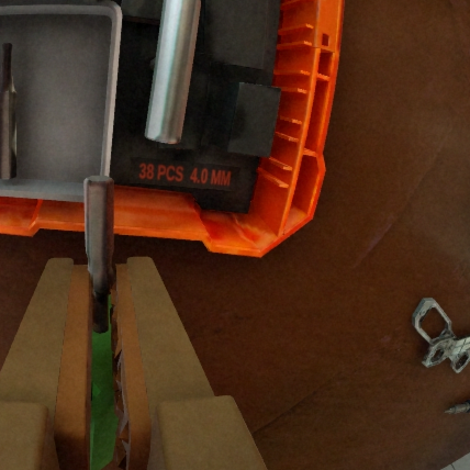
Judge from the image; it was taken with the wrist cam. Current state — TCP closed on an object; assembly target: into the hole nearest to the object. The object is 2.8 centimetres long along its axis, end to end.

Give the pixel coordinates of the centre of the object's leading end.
(100, 329)

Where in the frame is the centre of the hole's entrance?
(85, 390)

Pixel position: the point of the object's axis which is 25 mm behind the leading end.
(98, 197)

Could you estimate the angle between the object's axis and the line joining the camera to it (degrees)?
52°

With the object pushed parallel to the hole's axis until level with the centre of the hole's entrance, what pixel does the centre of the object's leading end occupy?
(97, 377)

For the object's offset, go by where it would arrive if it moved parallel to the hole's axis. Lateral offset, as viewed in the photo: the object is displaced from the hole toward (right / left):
Right

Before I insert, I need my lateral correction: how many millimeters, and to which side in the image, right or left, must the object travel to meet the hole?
2.2 mm, left

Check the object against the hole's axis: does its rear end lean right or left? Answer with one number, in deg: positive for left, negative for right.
4

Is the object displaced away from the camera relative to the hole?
Yes

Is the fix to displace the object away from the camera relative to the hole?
No
